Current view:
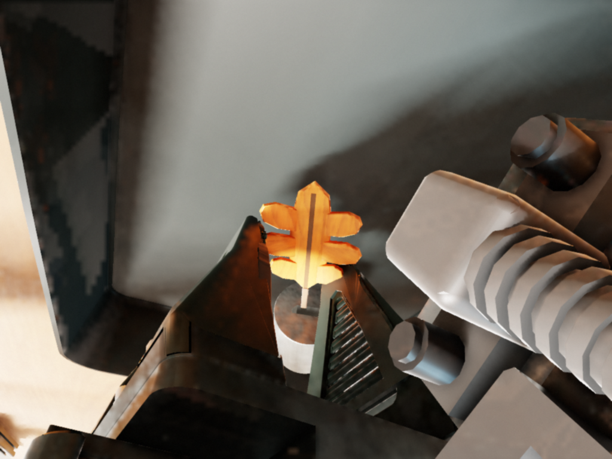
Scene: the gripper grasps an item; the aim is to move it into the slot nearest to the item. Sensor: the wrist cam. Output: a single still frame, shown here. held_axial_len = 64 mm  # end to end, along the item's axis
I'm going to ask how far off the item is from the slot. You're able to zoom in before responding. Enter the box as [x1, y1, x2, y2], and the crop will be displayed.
[220, 200, 360, 340]
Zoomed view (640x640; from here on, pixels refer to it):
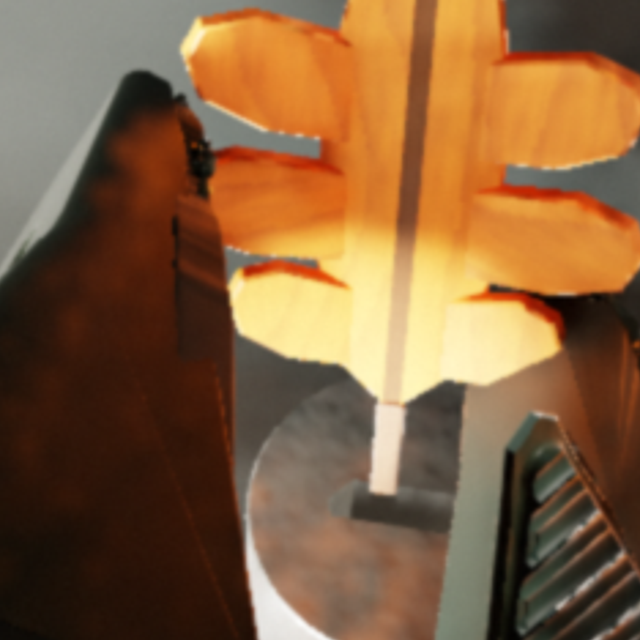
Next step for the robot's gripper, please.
Swing the item's tail end 9° toward the viewer, pivoting on its leading end. Move the item 2 mm to the right. Then slide it straight in.
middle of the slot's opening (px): (408, 507)
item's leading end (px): (384, 486)
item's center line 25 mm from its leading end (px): (400, 304)
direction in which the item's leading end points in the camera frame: [-0.06, 0.72, 0.69]
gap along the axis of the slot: 3 mm
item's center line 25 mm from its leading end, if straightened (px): (401, 343)
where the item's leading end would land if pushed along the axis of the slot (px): (382, 501)
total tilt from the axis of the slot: 9°
